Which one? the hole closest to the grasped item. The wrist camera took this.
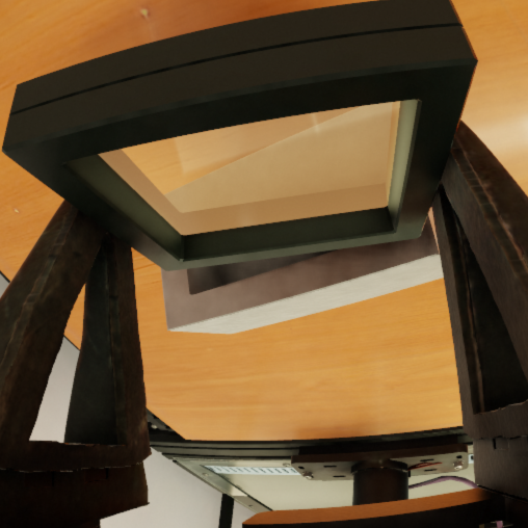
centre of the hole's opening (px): (272, 246)
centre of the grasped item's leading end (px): (287, 232)
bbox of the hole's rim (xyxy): [185, 186, 384, 295]
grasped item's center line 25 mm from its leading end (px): (270, 193)
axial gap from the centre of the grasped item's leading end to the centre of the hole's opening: 18 mm
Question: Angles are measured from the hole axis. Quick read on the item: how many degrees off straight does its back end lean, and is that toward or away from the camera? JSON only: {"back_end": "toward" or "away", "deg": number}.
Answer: {"back_end": "toward", "deg": 16}
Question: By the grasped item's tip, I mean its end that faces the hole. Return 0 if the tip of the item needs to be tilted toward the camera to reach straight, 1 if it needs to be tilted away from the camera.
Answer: 0
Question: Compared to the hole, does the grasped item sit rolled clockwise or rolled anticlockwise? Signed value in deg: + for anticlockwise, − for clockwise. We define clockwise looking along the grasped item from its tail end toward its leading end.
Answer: -4
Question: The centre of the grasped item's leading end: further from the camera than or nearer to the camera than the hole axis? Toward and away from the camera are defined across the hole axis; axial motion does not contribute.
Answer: nearer
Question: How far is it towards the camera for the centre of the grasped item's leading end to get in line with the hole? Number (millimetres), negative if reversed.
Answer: -14
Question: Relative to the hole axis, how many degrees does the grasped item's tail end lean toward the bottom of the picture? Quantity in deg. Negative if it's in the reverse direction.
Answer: -14
